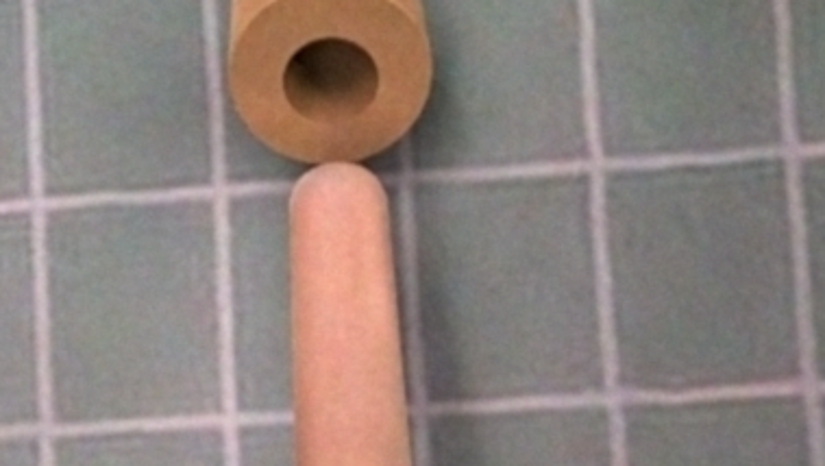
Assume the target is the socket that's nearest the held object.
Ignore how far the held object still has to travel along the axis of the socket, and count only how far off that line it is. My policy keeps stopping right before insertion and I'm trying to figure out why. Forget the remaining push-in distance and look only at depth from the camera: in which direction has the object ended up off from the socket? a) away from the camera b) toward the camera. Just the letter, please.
a
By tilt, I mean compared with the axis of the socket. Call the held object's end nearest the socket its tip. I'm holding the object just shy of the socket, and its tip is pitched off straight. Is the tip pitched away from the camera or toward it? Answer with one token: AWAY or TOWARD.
TOWARD
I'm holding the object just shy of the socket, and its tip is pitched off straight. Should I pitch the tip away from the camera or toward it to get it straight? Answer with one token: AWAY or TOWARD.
AWAY
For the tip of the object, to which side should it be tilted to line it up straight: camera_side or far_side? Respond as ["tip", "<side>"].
["tip", "far_side"]
